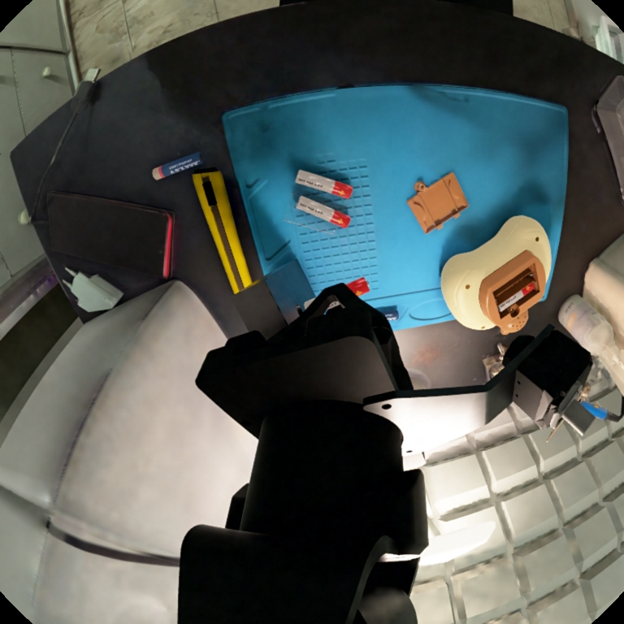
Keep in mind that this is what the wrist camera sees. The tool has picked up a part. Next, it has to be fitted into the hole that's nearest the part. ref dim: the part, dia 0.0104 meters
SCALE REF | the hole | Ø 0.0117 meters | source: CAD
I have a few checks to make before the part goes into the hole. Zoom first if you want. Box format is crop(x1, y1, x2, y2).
crop(240, 270, 340, 370)
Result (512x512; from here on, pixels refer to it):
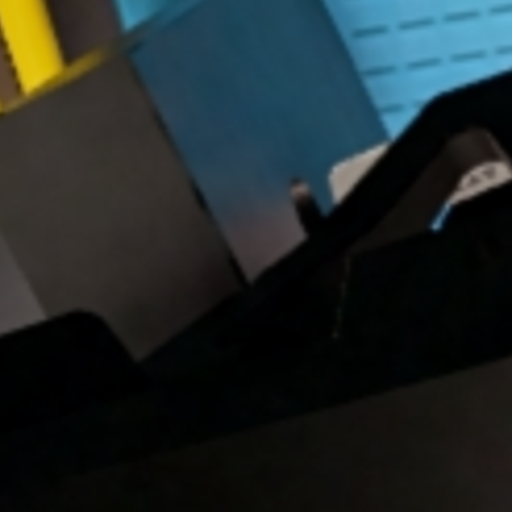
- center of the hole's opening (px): [312, 220]
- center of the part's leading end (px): [346, 205]
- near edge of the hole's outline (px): [301, 225]
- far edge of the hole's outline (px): [323, 215]
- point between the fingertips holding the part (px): [504, 125]
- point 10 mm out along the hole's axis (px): [383, 188]
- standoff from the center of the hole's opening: 3.1 mm
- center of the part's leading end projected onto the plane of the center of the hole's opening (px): [325, 214]
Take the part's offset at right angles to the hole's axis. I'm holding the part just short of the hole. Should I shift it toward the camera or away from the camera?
I should shift it toward the camera.
